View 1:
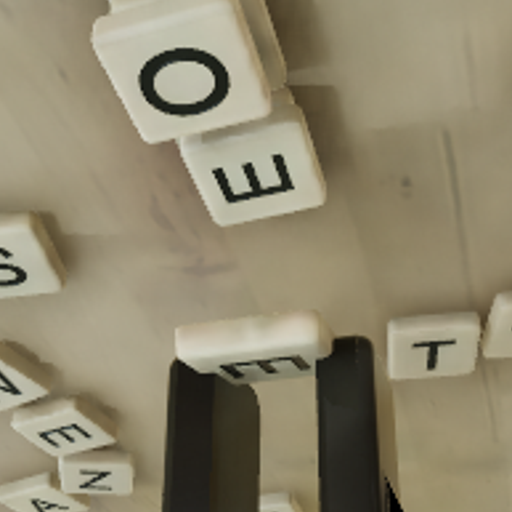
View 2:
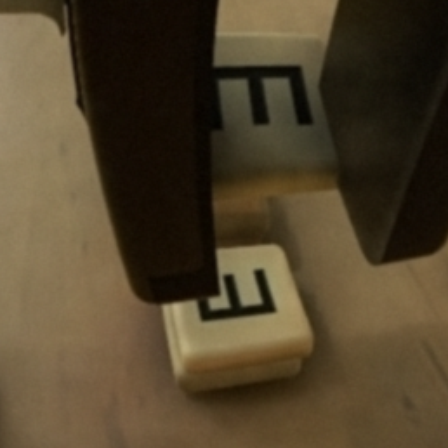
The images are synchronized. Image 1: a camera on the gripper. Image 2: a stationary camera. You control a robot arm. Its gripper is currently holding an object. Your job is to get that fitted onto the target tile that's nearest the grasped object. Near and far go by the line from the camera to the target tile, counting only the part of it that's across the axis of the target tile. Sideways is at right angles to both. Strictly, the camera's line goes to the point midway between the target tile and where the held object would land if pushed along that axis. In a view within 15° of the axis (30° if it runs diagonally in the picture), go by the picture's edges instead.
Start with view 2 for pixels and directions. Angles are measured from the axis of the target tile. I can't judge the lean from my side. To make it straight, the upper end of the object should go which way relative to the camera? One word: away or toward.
away
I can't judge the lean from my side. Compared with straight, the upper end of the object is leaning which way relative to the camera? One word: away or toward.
toward
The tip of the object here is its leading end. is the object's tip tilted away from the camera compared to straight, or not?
yes
